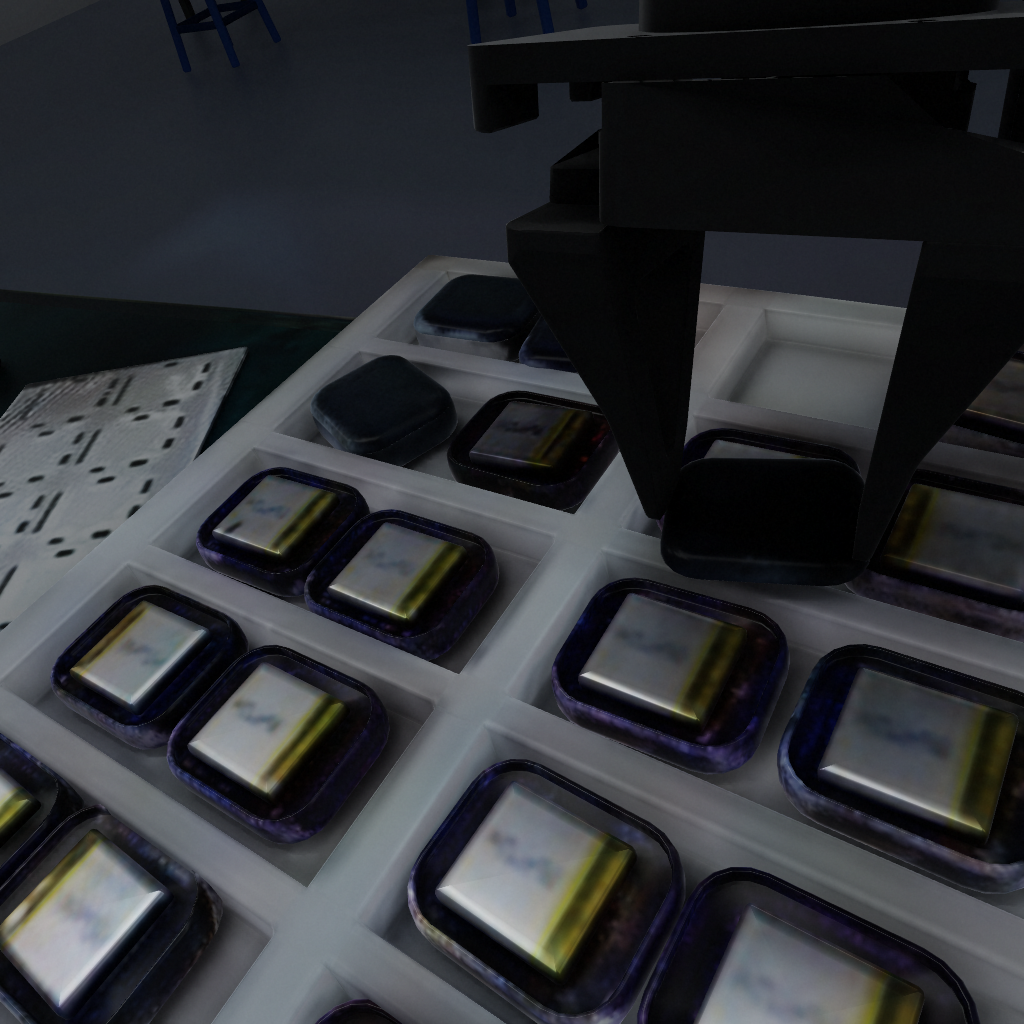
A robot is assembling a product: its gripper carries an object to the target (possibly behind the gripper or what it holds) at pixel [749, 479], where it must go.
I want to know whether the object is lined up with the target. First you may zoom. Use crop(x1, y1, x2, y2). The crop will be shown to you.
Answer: crop(590, 400, 930, 740)
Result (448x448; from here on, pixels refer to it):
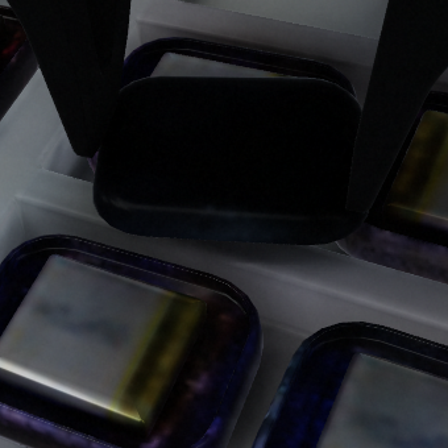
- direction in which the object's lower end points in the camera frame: [0.21, 0.68, 0.70]
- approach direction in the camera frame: [0.21, 0.70, 0.68]

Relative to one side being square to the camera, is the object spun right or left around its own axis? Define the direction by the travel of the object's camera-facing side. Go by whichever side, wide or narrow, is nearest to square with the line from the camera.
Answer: left
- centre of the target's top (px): [209, 104]

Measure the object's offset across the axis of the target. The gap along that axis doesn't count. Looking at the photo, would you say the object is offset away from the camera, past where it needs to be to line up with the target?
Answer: No
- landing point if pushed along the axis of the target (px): [228, 174]

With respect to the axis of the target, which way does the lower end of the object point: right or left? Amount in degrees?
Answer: left, 0.7 deg

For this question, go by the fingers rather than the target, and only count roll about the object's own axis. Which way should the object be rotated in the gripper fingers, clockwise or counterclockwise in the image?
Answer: Clockwise

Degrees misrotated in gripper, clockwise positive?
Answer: -11.4°

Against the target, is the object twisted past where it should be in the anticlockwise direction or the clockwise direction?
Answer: anticlockwise

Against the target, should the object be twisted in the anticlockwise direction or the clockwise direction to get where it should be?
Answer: clockwise
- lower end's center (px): [228, 157]

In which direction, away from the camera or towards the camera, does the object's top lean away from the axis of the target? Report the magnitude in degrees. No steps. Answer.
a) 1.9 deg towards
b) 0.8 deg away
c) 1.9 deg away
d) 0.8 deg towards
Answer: a
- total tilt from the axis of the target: 2.0 deg
